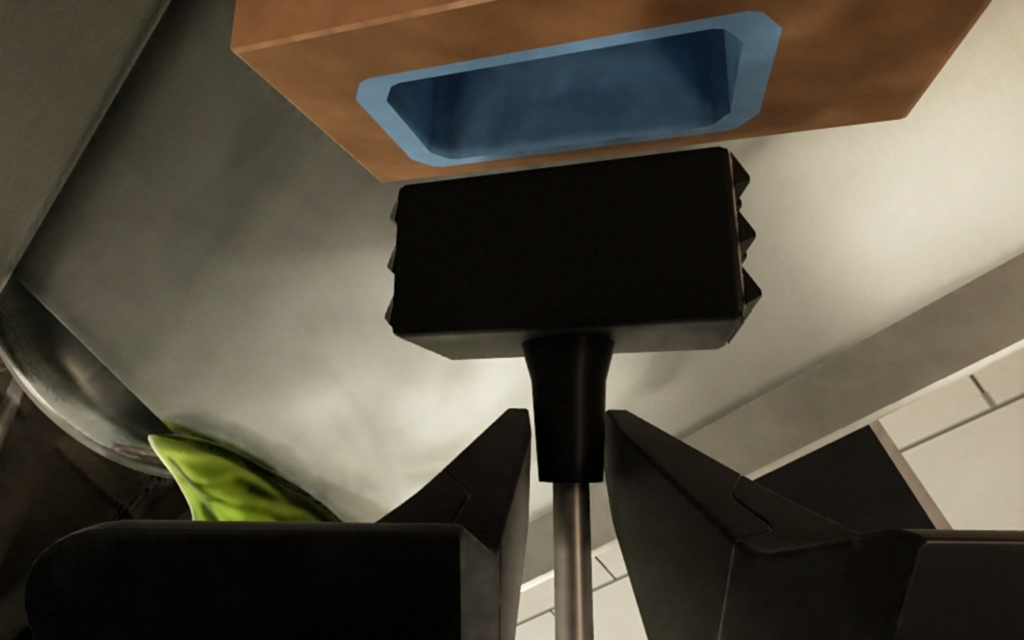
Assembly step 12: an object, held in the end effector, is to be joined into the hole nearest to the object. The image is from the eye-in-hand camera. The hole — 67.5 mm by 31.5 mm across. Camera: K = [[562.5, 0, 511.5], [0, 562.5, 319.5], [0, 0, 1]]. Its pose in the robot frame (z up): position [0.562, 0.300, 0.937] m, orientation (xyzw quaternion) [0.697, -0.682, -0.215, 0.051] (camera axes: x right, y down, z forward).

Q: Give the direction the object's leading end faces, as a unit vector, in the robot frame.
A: [0.82, 0.11, -0.56]
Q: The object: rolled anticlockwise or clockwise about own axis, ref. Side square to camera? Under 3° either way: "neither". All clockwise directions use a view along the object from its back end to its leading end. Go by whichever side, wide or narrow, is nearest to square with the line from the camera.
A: Anticlockwise
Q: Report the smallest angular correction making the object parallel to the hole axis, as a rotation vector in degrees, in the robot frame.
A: [0, -1, -1]
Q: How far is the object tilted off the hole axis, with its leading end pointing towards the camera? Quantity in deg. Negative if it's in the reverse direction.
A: -1
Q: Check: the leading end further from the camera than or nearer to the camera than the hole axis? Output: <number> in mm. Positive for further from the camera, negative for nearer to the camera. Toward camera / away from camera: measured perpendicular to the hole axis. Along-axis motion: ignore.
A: 1.7
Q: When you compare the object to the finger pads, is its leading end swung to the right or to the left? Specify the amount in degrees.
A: Left, 1°
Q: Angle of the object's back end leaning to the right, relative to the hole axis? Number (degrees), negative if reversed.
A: 1
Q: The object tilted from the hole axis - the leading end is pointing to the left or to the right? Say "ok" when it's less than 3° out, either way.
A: ok
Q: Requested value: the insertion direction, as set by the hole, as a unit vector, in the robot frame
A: [0.84, 0.10, -0.54]
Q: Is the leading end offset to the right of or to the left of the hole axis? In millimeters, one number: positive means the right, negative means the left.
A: 0.6
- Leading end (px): [564, 197]
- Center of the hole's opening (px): [560, 106]
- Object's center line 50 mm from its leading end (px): [570, 452]
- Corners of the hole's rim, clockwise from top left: [374, 87], [746, 22], [728, 124], [438, 161]
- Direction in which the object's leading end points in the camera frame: [0.00, -0.97, 0.22]
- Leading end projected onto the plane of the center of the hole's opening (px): [563, 111]
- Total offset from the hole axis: 1.8 mm
